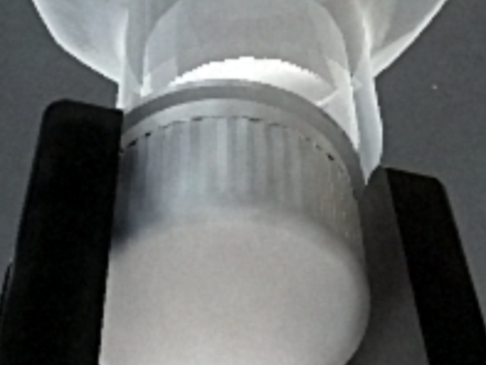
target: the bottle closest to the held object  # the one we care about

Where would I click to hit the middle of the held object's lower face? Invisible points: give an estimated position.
[222, 190]
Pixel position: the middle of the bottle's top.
[248, 146]
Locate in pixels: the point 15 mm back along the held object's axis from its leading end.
[223, 307]
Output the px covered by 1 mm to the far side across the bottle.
7.6
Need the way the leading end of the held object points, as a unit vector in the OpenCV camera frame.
[-0.01, -0.51, 0.86]
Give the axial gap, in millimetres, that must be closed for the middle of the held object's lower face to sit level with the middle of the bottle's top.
6 mm
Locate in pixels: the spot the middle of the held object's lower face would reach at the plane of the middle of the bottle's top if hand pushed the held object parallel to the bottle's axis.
[221, 147]
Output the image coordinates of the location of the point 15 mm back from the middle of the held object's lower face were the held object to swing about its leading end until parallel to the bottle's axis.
[223, 310]
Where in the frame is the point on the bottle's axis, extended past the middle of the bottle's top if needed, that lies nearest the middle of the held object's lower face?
[249, 189]
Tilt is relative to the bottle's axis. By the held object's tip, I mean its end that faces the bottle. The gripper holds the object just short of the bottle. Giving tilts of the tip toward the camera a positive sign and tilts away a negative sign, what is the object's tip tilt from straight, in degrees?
-2°
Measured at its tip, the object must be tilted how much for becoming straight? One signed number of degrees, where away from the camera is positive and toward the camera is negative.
-2°
